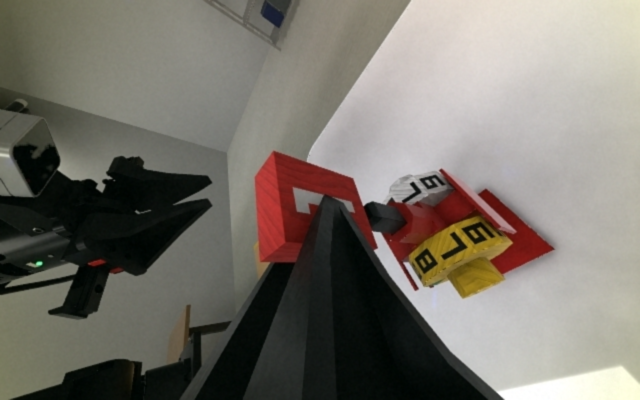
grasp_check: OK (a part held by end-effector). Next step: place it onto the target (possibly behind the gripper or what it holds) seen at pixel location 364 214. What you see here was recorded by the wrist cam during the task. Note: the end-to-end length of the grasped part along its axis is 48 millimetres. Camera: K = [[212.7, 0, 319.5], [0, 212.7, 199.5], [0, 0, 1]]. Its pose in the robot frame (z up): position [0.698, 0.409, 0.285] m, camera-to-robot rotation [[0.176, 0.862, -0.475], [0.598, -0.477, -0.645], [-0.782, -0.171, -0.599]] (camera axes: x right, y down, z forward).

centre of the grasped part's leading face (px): [351, 218]
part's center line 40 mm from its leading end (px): [284, 206]
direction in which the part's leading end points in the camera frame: [0.77, 0.18, 0.61]
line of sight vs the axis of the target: 40.9°
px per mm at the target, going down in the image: 1.9
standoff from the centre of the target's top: 7.2 mm
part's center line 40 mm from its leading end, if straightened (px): [284, 207]
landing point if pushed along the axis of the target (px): [360, 220]
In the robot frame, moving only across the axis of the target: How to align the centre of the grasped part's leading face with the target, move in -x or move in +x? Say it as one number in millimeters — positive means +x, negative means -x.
-1.8
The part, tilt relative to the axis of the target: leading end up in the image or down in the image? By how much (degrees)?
down, 0.3°
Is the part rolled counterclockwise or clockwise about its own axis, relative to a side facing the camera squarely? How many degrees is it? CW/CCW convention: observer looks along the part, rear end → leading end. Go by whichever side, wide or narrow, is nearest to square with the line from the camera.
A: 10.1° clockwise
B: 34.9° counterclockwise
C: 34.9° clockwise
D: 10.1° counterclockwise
B
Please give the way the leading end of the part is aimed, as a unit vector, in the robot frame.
[0.00, -0.01, -1.00]
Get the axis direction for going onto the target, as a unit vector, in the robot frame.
[0.00, 0.00, -1.00]
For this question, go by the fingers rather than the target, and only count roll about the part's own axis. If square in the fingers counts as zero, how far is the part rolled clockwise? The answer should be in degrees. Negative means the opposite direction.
+0.6
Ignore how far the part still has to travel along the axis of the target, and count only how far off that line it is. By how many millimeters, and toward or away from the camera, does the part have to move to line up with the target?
1.7 mm toward the camera.
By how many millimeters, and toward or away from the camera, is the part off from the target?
1.7 mm away from the camera.
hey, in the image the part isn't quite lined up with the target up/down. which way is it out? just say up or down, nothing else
down
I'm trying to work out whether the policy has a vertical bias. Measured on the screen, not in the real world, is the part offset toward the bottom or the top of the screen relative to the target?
Bottom
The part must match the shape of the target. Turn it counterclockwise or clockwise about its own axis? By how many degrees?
counterclockwise, 5.6°
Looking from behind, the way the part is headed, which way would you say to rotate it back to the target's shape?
Counterclockwise.
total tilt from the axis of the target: 0.7°
